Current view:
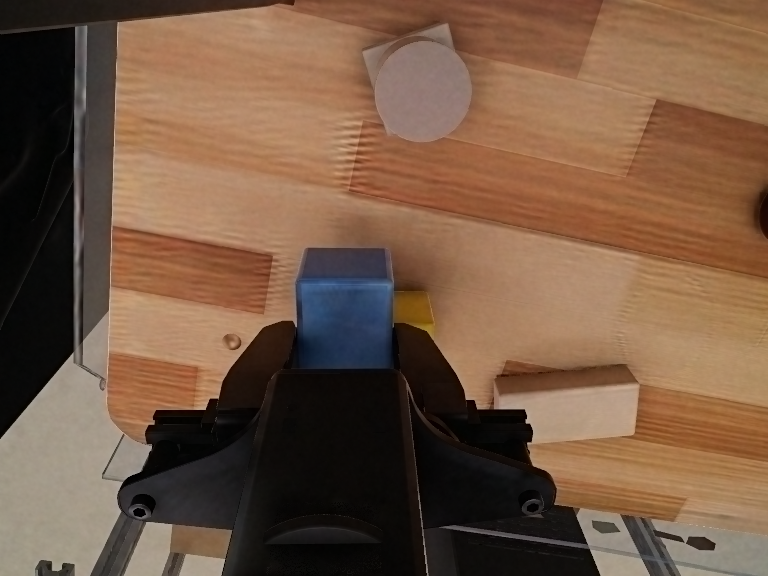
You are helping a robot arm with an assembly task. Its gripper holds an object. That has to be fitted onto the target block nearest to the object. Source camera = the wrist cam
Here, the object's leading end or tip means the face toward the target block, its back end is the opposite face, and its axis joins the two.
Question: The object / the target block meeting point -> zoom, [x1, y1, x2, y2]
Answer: [220, 180, 520, 480]
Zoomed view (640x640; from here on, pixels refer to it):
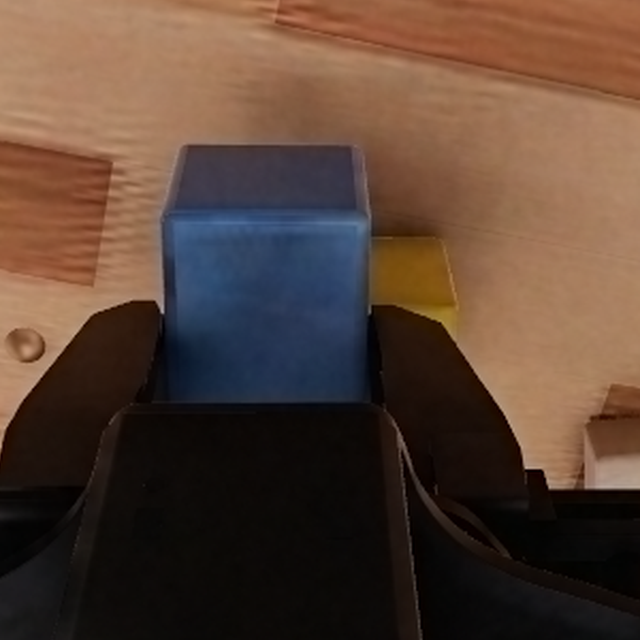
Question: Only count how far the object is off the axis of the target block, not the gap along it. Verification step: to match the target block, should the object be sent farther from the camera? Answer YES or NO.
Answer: YES
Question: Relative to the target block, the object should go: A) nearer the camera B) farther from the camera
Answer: B
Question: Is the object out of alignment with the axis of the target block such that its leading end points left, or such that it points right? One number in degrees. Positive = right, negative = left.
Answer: 0
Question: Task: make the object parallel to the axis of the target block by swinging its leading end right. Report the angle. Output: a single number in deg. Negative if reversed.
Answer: 0
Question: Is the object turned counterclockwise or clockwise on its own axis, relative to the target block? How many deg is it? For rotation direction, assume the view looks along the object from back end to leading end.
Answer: 0°
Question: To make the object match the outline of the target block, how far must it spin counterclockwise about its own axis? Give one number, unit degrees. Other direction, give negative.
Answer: 0
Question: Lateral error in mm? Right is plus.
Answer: -18 mm
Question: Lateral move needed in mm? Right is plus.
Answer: 18 mm
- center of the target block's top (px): [374, 378]
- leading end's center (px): [271, 310]
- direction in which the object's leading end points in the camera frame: [-0.03, -0.42, 0.91]
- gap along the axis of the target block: 12 mm
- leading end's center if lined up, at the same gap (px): [377, 415]
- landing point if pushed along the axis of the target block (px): [273, 277]
